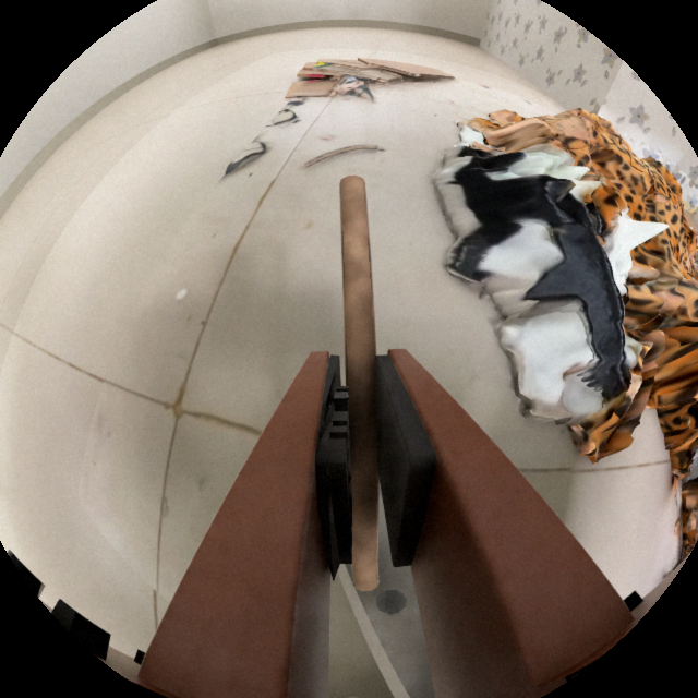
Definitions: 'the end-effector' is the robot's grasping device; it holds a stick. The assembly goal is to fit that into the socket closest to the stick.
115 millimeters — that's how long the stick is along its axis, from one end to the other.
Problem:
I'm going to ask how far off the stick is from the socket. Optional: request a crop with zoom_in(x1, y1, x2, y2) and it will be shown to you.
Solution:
zoom_in(300, 470, 450, 620)
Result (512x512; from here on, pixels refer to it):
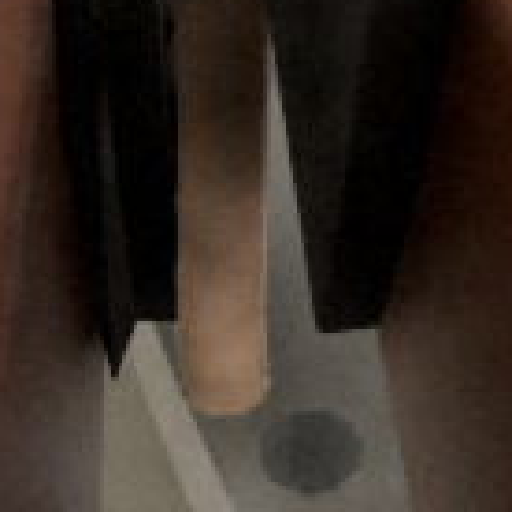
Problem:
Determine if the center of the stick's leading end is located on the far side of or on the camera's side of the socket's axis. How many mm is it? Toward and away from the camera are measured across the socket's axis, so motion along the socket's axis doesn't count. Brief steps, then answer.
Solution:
Leading end at (225, 388), socket at (311, 451)
Gap along the axis ≈ 6.3 mm
Pushed straight in, it lands at (225, 420)
Its miss has a component of 27.3 px away from the camera
Scale that way ≈ 8.93 px/mm
Offset = 27.3 / 8.93 = 3.1 mm
Final answer: far side, 3.1 mm
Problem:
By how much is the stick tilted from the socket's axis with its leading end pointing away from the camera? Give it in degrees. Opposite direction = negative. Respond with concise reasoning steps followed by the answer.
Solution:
Leading end at (225, 388)
30 mm back along its center line: (218, 99)
If it were straight, that would be at (227, 163)
The difference has a component of 75.3 px away from the camera
At about 9.55 px/mm, that's 75.3 / 9.55 = 7.9 mm
Its tail end leans asin(7.9 / 30) = 15° that way, so its leading end points towards the camera
Final answer: -15
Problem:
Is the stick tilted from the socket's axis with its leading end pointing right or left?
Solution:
right
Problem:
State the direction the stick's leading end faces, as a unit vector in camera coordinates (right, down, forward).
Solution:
[0.04, 0.99, -0.09]
